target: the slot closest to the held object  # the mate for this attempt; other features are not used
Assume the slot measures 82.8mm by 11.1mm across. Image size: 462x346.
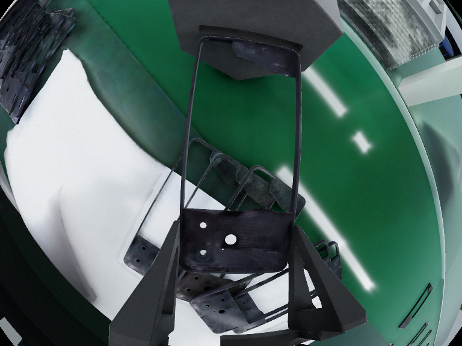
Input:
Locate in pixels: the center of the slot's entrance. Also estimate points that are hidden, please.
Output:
[251, 36]
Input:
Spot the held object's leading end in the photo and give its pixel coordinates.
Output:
[251, 42]
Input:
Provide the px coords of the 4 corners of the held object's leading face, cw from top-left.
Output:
[203, 34], [296, 49], [293, 53], [204, 39]
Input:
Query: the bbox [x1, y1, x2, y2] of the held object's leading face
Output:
[203, 34, 296, 53]
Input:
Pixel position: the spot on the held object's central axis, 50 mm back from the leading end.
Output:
[247, 99]
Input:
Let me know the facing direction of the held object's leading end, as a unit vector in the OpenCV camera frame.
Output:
[0.08, -1.00, -0.02]
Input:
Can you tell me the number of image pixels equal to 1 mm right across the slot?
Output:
1.3
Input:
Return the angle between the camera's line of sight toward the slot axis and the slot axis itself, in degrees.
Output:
50.6°
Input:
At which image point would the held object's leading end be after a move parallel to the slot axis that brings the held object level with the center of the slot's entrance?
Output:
[251, 37]
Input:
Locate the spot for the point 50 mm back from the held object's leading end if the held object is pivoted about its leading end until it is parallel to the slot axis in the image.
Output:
[243, 99]
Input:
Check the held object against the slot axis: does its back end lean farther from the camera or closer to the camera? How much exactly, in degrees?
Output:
closer, 0.9°
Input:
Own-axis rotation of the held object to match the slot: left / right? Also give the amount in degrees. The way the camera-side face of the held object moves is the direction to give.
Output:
left, 0.6°
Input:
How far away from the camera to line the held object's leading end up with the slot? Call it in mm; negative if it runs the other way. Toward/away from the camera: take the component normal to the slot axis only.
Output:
-1.5
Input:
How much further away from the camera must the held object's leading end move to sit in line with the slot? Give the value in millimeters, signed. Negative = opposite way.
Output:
-1.5
